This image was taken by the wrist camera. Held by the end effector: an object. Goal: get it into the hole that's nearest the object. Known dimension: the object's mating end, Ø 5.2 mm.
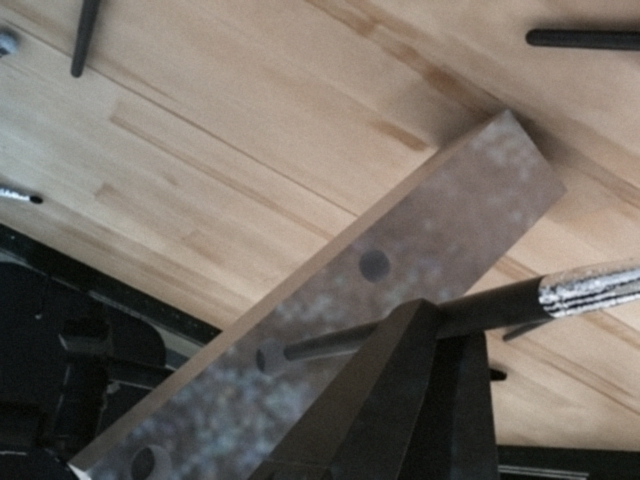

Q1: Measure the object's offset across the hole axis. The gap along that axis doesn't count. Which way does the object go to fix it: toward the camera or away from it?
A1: Toward the camera, 4.3 mm.

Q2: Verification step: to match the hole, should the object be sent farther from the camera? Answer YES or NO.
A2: NO
